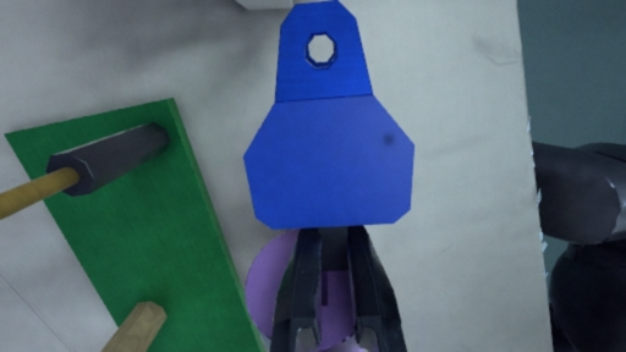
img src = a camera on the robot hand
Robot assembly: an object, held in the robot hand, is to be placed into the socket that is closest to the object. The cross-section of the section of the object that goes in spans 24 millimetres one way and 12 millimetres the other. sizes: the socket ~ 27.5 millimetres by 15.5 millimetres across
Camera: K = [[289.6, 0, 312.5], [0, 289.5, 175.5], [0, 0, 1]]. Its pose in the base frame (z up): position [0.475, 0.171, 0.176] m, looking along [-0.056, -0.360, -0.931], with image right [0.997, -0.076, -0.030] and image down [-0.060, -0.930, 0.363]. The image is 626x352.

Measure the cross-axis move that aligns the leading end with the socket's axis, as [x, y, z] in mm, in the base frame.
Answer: [-12.0, -2.8, 7.4]

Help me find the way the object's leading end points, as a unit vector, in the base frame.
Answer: [0.01, -1.00, -0.07]

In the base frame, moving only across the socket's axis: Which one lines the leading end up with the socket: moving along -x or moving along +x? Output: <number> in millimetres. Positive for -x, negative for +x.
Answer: 12
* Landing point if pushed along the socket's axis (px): (335, 260)
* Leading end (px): (334, 252)
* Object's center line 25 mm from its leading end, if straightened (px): (332, 218)
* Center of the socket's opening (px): (310, 277)

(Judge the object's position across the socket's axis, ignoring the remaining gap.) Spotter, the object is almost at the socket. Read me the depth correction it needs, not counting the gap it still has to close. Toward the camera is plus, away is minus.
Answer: +7 mm

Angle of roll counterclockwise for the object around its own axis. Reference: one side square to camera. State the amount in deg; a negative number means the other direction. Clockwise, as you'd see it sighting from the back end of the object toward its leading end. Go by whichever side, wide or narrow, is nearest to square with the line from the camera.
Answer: -1.0
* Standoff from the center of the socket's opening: 7 mm

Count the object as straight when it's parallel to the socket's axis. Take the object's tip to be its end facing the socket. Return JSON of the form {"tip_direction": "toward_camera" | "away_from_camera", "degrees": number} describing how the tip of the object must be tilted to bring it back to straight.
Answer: {"tip_direction": "away_from_camera", "degrees": 15.9}
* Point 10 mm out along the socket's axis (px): (308, 265)
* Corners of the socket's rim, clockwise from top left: (296, 252), (326, 251), (327, 305), (292, 306)

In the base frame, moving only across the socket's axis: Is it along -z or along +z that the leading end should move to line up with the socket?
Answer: +z
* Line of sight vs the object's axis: 49.6 degrees
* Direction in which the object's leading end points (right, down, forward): [0.09, 0.90, 0.43]

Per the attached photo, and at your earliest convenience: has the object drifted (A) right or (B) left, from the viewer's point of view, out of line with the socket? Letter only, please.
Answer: A

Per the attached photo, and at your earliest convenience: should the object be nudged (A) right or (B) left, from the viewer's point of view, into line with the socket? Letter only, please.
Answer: B
